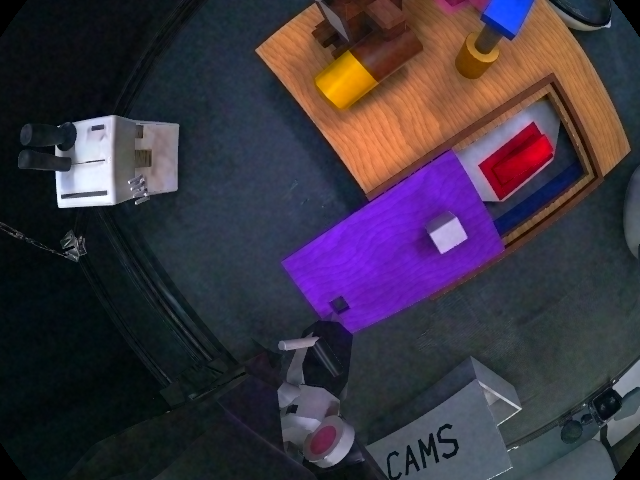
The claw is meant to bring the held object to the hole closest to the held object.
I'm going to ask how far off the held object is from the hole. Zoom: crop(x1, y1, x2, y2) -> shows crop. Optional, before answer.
crop(270, 260, 370, 360)
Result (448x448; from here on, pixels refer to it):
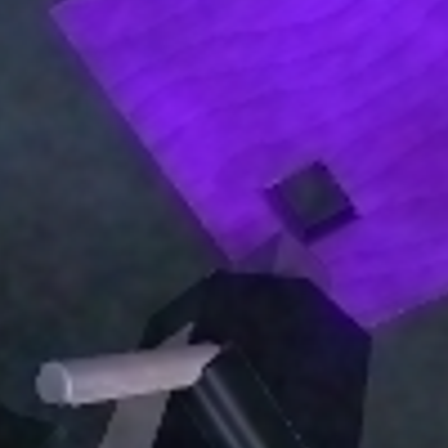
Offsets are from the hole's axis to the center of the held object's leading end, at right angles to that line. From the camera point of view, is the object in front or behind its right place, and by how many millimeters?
In front, 6.6 mm
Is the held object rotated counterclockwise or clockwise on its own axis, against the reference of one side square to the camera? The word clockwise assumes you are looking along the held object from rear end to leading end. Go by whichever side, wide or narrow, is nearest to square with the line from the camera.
Clockwise
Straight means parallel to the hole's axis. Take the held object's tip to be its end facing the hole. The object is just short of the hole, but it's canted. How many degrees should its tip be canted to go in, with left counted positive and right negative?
-6°
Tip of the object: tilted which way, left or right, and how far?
6° to the left
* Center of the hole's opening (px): x=309, y=204
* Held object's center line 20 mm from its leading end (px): x=264, y=342
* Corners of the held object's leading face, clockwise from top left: x=243, y=253, x=285, y=221, x=326, y=260, x=283, y=291
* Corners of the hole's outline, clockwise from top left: x=259, y=190, x=318, y=159, x=359, y=217, x=299, y=246
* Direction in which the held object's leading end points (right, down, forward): [0.17, -0.26, 0.95]
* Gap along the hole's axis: 25.8 mm
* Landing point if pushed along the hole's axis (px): x=322, y=170
